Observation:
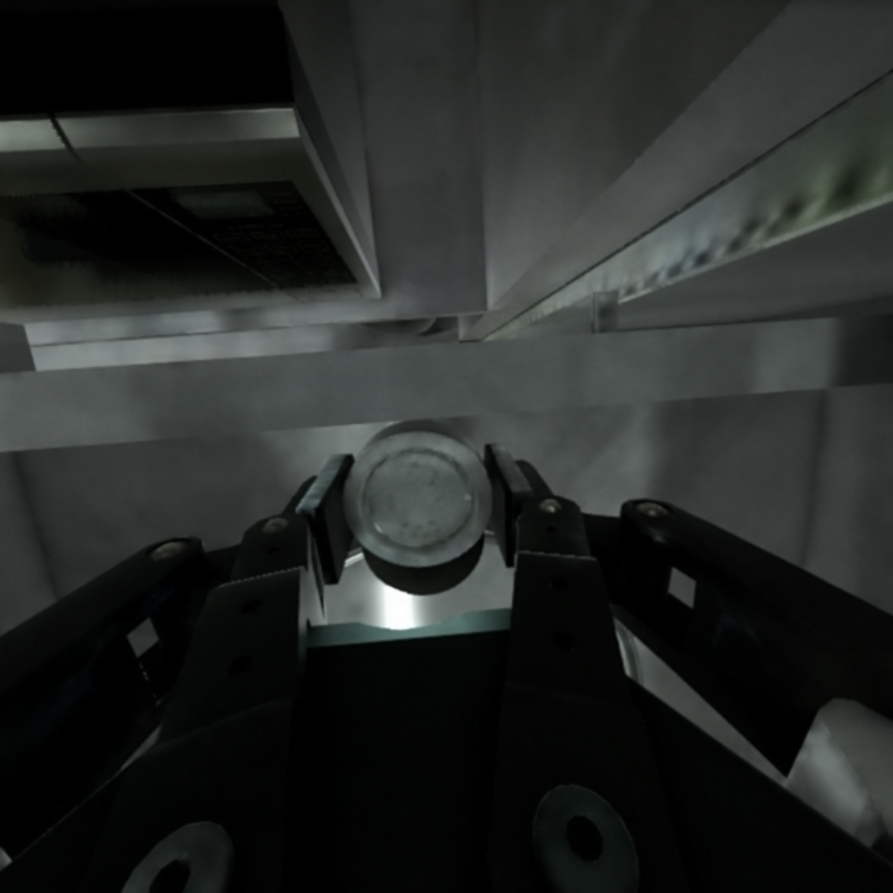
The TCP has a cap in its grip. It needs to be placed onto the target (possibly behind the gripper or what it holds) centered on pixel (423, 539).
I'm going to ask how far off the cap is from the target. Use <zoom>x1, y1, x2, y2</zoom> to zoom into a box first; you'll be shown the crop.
<zoom>160, 240, 640, 720</zoom>
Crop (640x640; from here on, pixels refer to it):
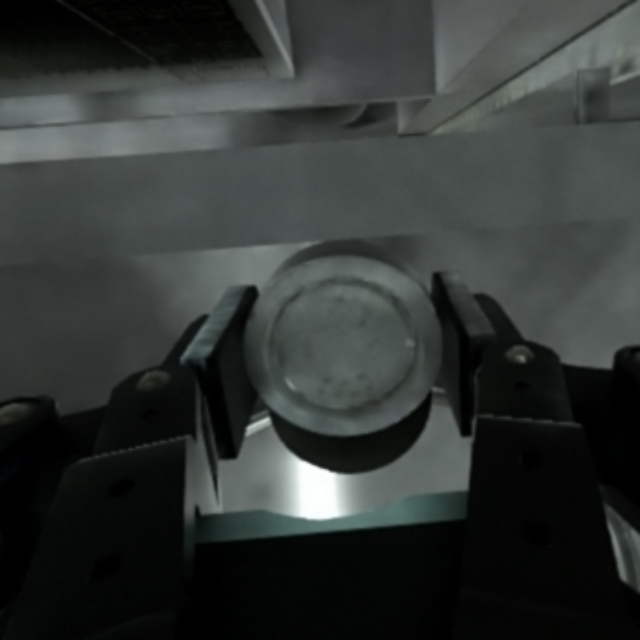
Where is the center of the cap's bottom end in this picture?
[346, 325]
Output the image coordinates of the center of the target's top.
[350, 399]
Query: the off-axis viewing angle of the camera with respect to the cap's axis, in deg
24.5 deg
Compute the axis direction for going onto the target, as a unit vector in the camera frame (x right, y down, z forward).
[-0.07, -0.18, 0.98]
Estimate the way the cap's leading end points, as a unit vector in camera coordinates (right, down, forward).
[-0.05, -0.32, 0.95]
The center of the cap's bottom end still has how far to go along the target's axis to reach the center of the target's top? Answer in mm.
5 mm
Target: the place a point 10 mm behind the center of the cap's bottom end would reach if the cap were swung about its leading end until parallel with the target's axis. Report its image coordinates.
[345, 339]
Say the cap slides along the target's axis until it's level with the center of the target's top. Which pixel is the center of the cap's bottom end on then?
[346, 319]
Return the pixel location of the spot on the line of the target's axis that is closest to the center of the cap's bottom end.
[350, 409]
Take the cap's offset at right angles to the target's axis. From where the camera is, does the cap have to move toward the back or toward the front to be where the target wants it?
back
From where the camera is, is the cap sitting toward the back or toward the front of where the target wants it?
front
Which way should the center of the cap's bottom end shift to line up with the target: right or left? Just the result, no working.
right
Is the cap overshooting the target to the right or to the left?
left
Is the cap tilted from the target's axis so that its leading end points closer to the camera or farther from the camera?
closer
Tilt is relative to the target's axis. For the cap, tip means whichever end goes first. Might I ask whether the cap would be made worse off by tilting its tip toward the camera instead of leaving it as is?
Yes
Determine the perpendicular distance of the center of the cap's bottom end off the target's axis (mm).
20 mm
